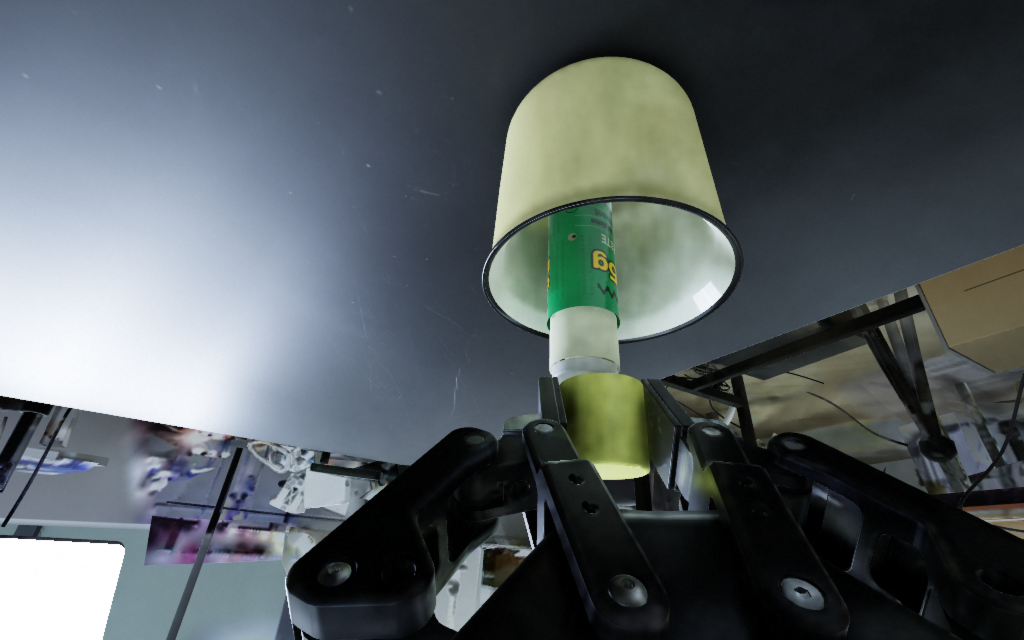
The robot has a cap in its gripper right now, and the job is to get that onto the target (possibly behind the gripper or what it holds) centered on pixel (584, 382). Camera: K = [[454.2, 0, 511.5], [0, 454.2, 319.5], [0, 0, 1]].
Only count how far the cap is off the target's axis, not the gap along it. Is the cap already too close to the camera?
Yes

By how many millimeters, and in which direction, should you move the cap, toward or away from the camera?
5 mm away from the camera

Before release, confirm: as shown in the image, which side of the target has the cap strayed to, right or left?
Right
